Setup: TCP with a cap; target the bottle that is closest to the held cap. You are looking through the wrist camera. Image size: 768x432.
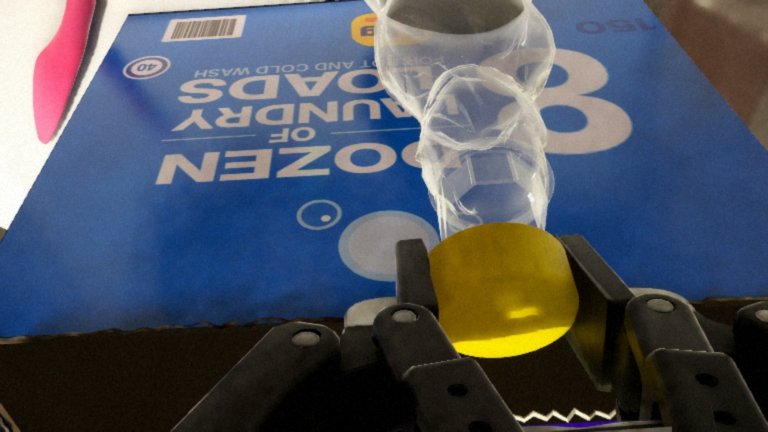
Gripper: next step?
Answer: Tilt the cap's tail end 7° closer to the camera, pivoting on its leading end. Move the cap 2.7 mm right and 3.8 mm farther from the camera. Then push it straight on.
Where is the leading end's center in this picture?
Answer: [493, 268]
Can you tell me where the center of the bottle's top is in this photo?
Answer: [493, 221]
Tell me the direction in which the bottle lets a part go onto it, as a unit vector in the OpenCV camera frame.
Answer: [-0.03, -0.65, 0.76]
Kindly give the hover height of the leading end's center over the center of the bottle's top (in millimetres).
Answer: 20.6 mm
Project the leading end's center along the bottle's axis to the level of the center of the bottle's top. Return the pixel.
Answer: [481, 213]
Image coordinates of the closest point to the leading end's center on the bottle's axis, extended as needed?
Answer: [506, 276]
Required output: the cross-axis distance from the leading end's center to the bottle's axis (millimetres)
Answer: 4.6 mm
